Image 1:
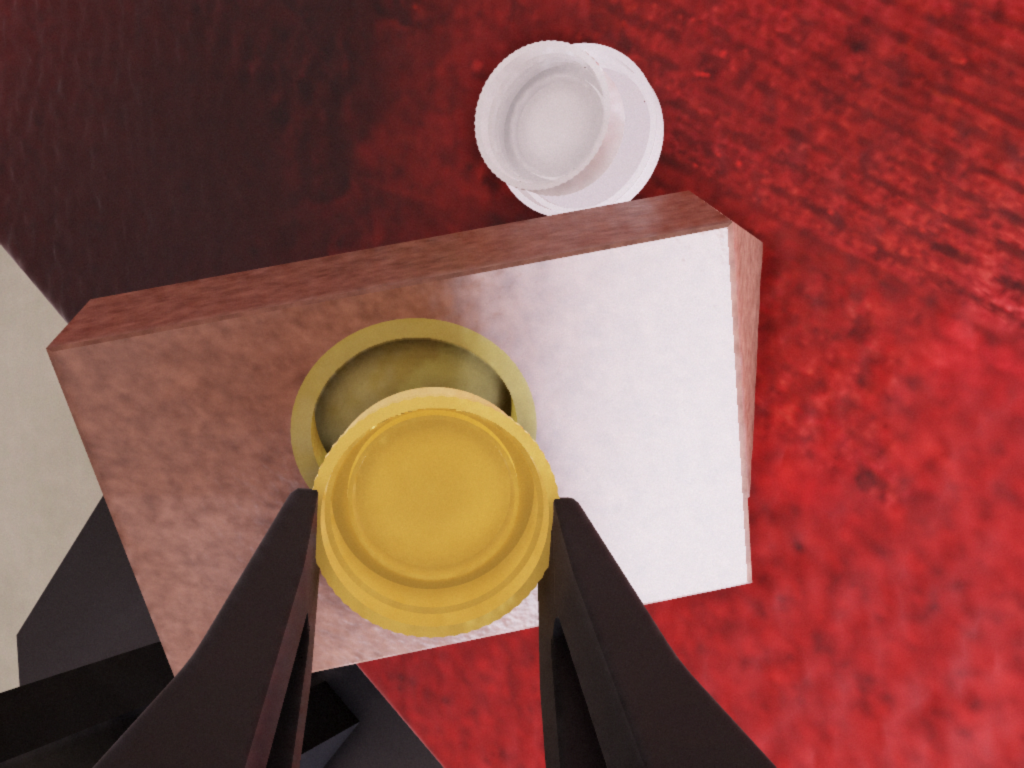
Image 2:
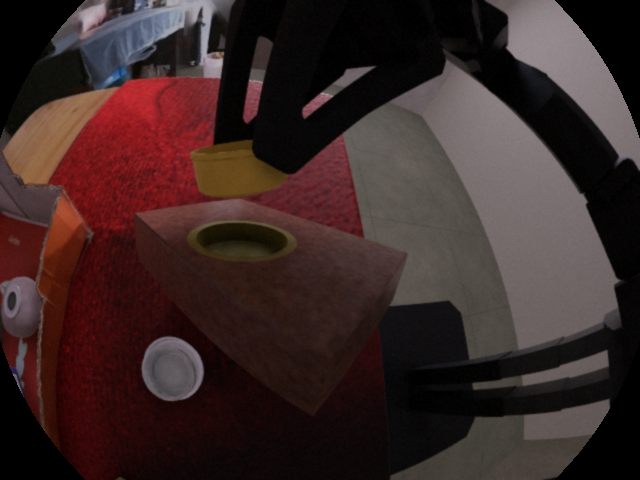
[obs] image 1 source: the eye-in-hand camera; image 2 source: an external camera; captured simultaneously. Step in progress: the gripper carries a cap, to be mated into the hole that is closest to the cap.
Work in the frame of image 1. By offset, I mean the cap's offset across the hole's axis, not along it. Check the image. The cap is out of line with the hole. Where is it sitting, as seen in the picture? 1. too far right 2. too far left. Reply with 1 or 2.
1

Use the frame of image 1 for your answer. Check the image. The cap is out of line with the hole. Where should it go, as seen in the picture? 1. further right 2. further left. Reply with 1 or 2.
2

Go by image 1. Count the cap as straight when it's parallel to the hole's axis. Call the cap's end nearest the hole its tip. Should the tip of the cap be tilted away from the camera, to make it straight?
No

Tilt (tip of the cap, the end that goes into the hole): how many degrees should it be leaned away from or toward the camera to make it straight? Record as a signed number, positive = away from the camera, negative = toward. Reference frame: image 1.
-13.6°

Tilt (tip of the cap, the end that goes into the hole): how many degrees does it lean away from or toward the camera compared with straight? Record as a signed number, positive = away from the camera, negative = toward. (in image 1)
13.6°
